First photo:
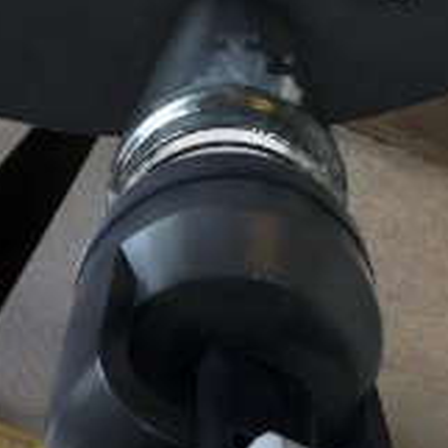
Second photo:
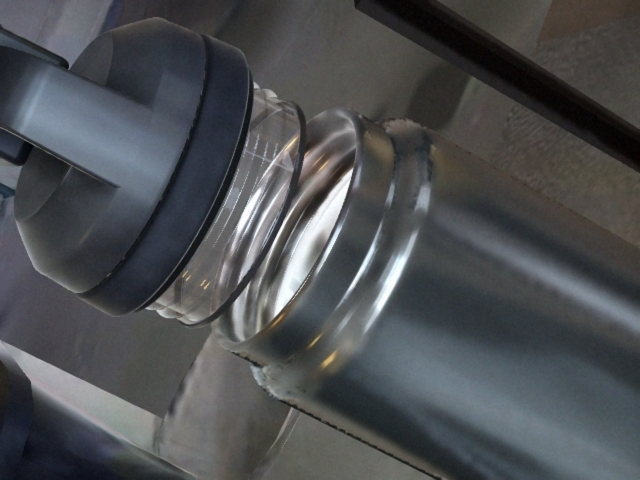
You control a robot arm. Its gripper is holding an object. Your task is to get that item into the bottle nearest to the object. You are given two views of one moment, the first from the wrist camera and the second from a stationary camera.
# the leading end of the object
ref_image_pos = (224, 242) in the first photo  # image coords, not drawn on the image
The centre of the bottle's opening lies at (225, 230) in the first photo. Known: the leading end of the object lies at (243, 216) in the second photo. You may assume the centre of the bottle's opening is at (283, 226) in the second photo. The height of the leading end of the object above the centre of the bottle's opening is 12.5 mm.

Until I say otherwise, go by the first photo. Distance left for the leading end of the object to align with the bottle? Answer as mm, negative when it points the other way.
-0.2
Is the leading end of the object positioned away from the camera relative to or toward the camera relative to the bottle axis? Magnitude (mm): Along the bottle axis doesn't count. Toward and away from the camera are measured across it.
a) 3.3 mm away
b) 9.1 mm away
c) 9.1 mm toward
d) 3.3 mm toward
d
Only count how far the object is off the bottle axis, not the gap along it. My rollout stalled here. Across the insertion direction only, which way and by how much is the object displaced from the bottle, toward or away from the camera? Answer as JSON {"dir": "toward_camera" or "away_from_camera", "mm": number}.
{"dir": "toward_camera", "mm": 3.3}
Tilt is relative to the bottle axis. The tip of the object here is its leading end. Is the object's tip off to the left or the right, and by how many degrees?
The left, 2°
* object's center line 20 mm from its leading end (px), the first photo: (225, 284)
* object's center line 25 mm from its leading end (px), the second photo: (163, 176)
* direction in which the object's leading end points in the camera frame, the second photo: [0.84, 0.42, 0.34]
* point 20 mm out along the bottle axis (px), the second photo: (222, 194)
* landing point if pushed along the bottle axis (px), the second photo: (281, 236)
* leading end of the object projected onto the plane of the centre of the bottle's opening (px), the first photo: (225, 220)
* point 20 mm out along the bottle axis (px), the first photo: (224, 267)
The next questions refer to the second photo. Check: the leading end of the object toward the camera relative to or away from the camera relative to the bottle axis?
toward
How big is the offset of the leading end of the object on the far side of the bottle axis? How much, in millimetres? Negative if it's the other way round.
-2.1
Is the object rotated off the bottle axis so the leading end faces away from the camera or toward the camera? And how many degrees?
2° toward
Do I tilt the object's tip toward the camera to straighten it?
No.
